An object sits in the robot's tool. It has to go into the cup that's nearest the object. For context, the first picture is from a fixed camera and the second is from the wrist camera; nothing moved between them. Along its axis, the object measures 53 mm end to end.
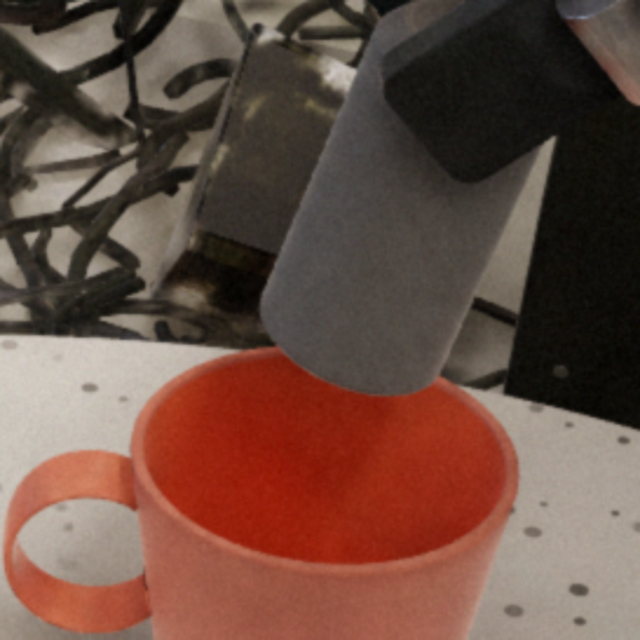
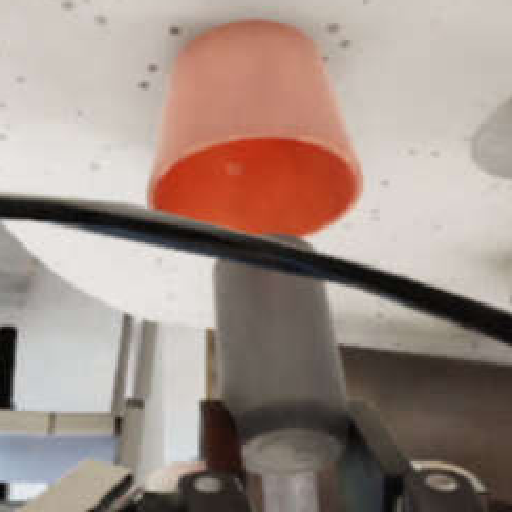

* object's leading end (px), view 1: (345, 345)
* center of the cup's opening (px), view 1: (325, 453)
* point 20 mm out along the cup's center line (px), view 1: (336, 340)
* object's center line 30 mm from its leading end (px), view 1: (419, 176)
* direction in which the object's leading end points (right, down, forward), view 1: [-0.33, 0.81, 0.48]
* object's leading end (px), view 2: (265, 266)
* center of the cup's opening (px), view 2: (253, 199)
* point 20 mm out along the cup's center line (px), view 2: (257, 266)
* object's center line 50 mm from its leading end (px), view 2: (288, 440)
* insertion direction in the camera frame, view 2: [-0.01, -0.93, 0.37]
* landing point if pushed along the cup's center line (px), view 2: (261, 197)
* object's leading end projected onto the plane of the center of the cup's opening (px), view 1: (333, 461)
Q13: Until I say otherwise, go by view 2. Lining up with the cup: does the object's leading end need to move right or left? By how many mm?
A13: left, 2 mm
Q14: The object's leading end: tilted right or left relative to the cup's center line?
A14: left
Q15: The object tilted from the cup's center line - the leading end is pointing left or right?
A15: left
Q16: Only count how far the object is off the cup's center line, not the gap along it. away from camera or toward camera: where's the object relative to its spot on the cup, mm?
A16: toward camera, 1 mm
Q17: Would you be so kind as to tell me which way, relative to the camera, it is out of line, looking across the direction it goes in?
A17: Toward the camera
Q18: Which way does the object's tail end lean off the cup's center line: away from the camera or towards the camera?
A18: towards
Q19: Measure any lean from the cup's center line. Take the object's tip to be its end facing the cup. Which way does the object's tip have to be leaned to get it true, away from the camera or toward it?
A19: Toward
